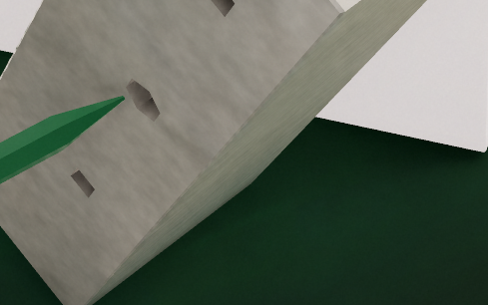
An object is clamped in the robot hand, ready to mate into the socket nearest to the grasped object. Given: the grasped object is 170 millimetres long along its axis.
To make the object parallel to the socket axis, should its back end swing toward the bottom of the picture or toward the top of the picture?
Down

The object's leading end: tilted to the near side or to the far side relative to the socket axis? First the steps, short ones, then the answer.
If it were straight, the object would be seen about 67° from end-on
It's seen about 57° from end-on
Its back end leans 67 - 57 = 10° to the near side, so its leading end points to the far side
Answer: Far side

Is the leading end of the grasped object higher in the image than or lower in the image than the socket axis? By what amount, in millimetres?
2.6 mm higher

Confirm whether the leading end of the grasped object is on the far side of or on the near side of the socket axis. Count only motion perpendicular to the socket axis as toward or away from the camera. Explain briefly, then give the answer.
Leading end at (123, 97), socket at (142, 100)
Gap along the axis ≈ 2.1 mm
Pushed straight in, it lands at (131, 92)
Its miss has a component of 4.7 px to the far side
Scale that way ≈ 2.07 px/mm
Offset = 4.7 / 2.07 = 2.3 mm
Answer: Far side

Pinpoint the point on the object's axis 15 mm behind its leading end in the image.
(64, 129)

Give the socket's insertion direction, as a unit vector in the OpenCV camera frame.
[0.73, -0.55, 0.40]

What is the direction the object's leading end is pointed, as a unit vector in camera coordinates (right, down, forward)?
[0.73, -0.42, 0.55]

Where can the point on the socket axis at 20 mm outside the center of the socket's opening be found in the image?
(64, 156)

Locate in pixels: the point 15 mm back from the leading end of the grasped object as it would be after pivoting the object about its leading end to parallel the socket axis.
(64, 139)
